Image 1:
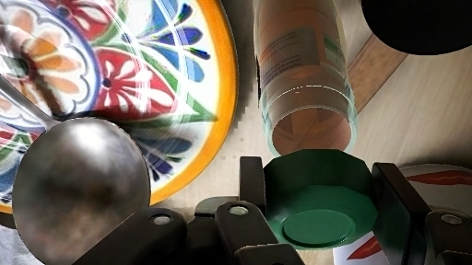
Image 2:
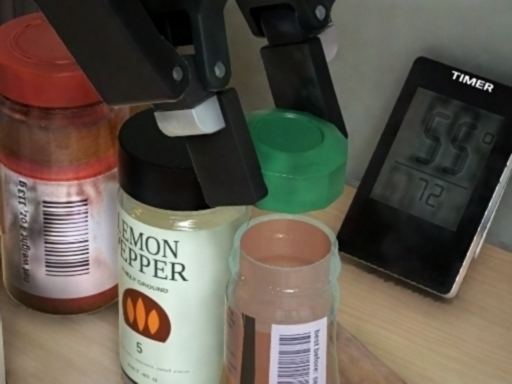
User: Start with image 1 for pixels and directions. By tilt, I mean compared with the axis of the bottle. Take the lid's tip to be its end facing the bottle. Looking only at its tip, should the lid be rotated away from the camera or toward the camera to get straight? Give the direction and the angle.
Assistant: Away from the camera, 5°
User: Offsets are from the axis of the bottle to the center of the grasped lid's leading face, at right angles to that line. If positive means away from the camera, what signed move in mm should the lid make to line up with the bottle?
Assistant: +2 mm
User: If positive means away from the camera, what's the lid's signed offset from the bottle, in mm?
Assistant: -2 mm
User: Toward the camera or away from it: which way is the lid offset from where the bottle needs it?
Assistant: Toward
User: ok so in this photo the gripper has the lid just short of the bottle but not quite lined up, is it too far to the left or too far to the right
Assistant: too far to the left
